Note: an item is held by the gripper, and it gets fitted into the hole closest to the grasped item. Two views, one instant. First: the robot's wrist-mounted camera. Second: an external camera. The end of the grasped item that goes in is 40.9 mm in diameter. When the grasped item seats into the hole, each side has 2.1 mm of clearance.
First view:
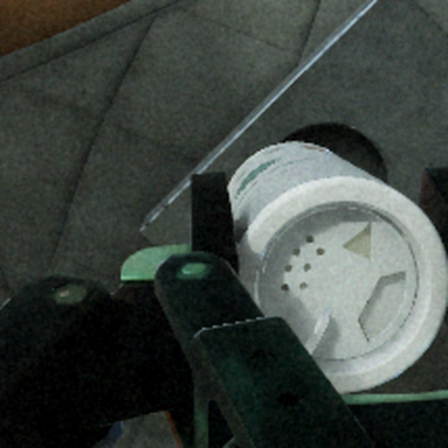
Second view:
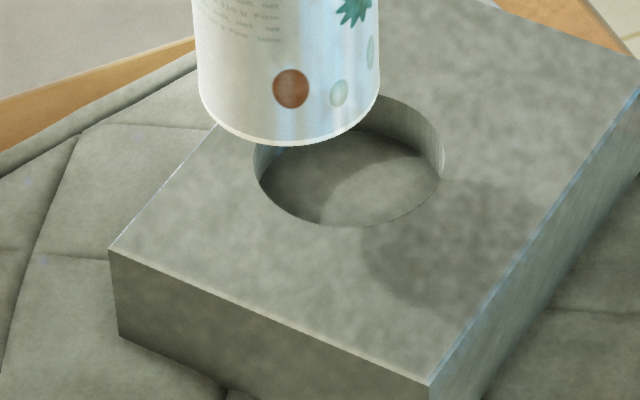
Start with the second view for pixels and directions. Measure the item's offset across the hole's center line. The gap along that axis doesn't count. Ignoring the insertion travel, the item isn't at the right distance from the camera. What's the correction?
Move it farther from the camera.
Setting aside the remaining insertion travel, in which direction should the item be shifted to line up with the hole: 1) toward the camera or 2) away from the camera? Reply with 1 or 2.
2
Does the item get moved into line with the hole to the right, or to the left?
right
